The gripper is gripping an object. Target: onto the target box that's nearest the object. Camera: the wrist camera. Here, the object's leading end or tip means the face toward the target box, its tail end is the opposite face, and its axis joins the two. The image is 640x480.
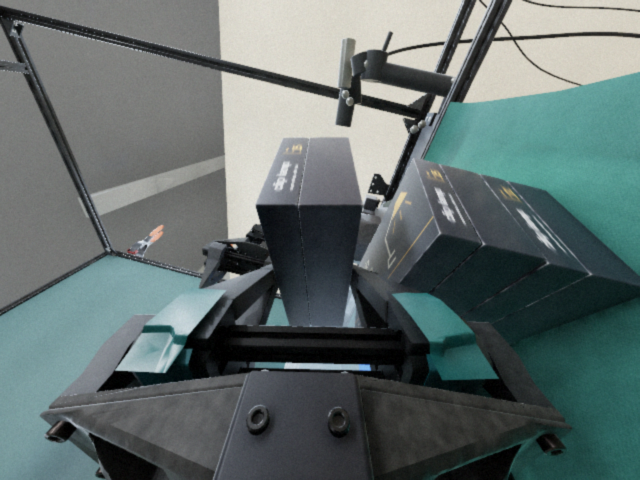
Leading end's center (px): (345, 242)
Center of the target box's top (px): (380, 257)
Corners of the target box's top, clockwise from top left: (413, 156), (439, 232), (353, 338), (358, 266)
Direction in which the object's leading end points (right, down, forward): [1.00, 0.01, -0.03]
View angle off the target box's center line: 74 degrees
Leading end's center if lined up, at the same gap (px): (344, 247)

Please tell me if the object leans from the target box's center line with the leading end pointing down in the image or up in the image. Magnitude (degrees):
14 degrees up

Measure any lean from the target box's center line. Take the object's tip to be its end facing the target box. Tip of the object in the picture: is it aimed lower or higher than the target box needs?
higher

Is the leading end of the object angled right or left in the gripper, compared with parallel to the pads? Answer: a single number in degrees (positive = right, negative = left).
+89

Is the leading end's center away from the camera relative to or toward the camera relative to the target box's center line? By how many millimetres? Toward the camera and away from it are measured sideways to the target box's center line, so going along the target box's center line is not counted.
Unclear from this view: somewhere between 10.0 mm toward and 3.0 mm away. I'd look again from closer, or from another side.

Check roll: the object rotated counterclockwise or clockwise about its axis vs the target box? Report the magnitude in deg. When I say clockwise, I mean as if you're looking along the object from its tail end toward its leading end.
0 degrees

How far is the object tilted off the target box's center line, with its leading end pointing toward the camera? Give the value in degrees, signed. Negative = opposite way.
+1
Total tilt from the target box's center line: 14 degrees
